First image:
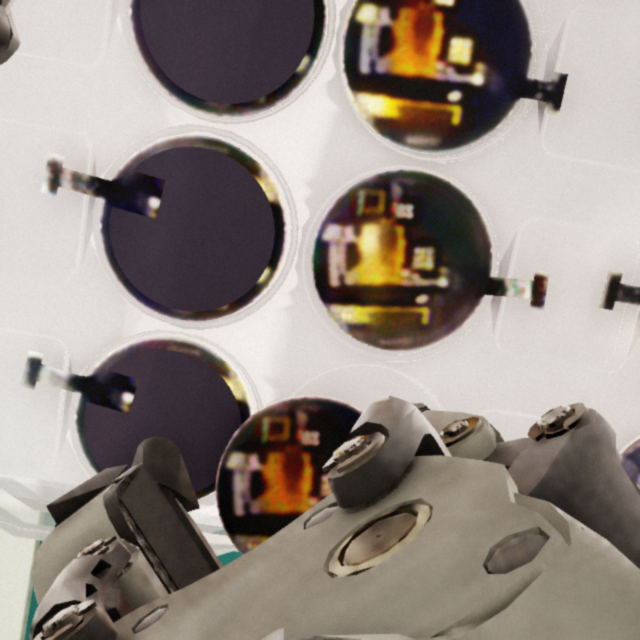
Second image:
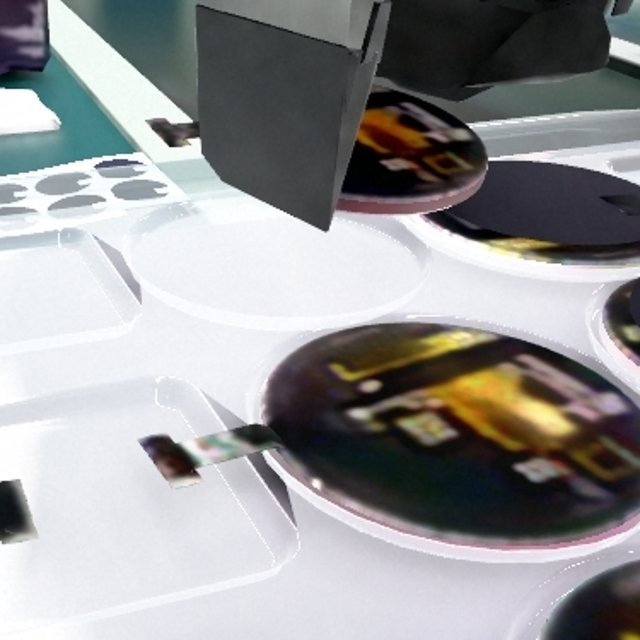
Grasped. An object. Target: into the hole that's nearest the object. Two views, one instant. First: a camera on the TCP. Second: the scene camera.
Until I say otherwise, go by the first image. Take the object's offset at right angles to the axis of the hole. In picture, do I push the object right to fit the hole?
Yes
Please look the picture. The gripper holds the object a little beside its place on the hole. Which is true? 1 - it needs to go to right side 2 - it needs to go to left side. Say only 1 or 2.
1
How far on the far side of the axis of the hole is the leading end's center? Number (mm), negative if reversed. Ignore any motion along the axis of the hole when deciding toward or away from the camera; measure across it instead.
0.9
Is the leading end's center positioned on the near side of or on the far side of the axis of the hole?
far side
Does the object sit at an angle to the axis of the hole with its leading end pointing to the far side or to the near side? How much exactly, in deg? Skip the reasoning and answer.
8.6° to the far side
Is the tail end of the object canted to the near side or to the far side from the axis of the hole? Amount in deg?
8.6° to the near side
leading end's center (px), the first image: [309, 487]
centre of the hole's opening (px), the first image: [361, 454]
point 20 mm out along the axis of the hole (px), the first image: [369, 486]
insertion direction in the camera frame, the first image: [-0.04, -0.19, 0.98]
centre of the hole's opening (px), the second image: [275, 245]
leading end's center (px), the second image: [341, 147]
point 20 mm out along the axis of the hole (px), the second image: [285, 121]
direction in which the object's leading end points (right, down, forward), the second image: [-0.09, 0.76, 0.65]
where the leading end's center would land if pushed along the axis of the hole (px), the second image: [332, 223]
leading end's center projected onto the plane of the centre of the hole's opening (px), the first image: [308, 466]
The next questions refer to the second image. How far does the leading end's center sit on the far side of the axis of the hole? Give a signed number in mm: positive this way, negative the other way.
11.0
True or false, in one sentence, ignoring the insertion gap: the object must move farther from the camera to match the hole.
False, it must not move farther from the camera.
